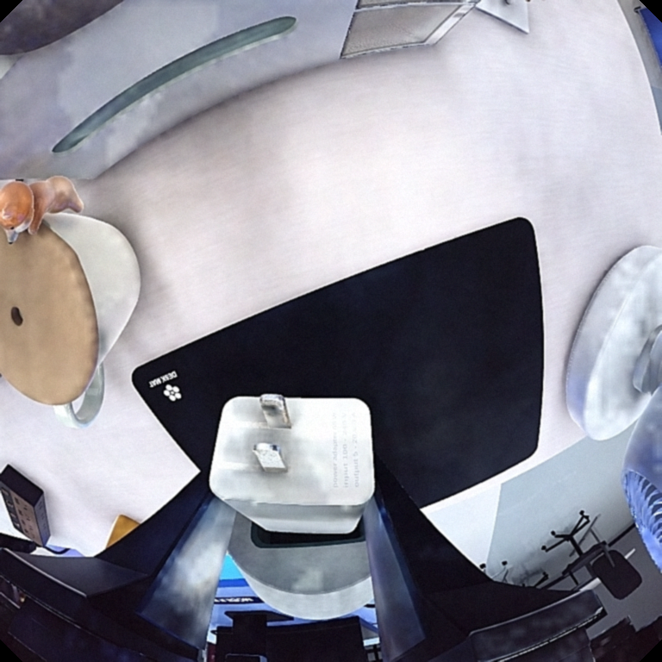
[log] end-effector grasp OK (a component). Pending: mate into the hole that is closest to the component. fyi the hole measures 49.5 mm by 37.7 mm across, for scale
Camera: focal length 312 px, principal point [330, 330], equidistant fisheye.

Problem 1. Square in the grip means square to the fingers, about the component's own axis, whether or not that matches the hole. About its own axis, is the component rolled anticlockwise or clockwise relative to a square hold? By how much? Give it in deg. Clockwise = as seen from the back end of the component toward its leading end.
0°

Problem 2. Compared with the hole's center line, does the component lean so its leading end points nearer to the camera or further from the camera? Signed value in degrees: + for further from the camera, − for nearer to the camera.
+23

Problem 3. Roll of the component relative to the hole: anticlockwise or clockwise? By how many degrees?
clockwise, 6°

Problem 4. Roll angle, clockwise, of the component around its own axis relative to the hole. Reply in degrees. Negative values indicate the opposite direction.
+6
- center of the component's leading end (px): [309, 500]
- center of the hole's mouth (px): [310, 508]
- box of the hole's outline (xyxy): [256, 474, 370, 544]
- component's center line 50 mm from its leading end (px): [298, 466]
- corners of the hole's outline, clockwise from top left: [261, 481], [357, 474], [370, 536], [256, 544]
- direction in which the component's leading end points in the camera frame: [0.01, 0.69, 0.73]
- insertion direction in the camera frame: [0.03, 0.92, 0.39]
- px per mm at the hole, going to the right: 2.1
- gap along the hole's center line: 7 mm
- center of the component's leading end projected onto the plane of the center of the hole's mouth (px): [310, 508]
